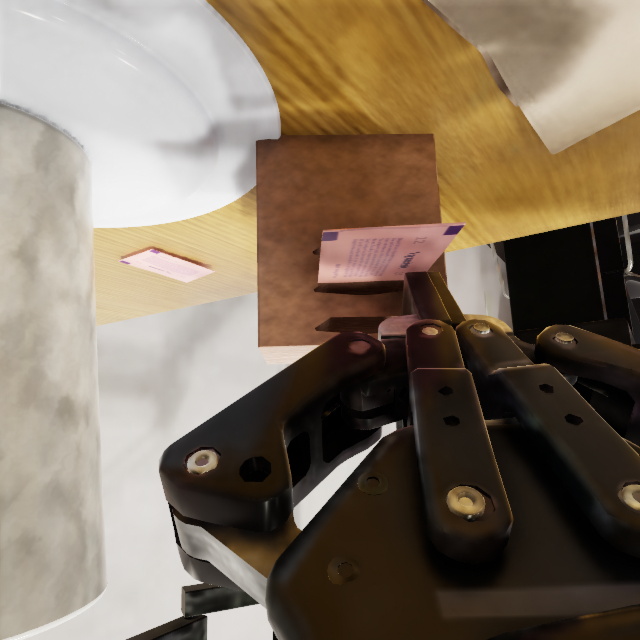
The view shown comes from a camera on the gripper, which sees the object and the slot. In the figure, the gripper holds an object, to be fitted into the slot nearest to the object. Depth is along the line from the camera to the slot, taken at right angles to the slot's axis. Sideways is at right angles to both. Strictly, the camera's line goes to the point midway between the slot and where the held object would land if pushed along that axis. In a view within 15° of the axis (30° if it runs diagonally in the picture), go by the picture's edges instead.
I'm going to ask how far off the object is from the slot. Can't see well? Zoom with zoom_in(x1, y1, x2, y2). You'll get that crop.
zoom_in(290, 140, 490, 340)
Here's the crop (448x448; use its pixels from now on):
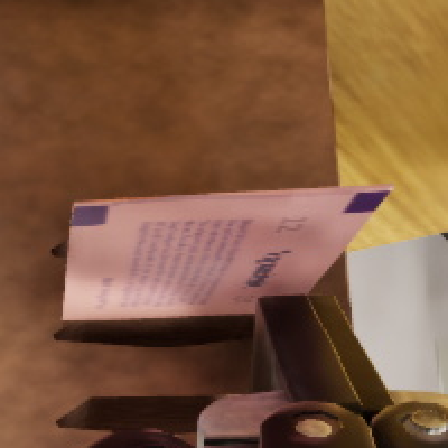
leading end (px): [177, 316]
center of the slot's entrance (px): [174, 328]
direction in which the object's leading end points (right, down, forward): [0.00, 0.13, 0.99]
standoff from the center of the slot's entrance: 7.1 mm
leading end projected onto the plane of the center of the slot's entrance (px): [172, 328]
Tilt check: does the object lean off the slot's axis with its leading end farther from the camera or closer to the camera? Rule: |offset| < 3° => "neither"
farther
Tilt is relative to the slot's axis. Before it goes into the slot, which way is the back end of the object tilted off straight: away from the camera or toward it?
The back end is tilted 5° toward the camera.
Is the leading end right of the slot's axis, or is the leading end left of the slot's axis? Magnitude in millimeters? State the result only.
left, 0.4 mm
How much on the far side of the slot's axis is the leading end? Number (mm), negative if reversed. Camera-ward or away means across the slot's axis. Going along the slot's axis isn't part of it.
-0.2
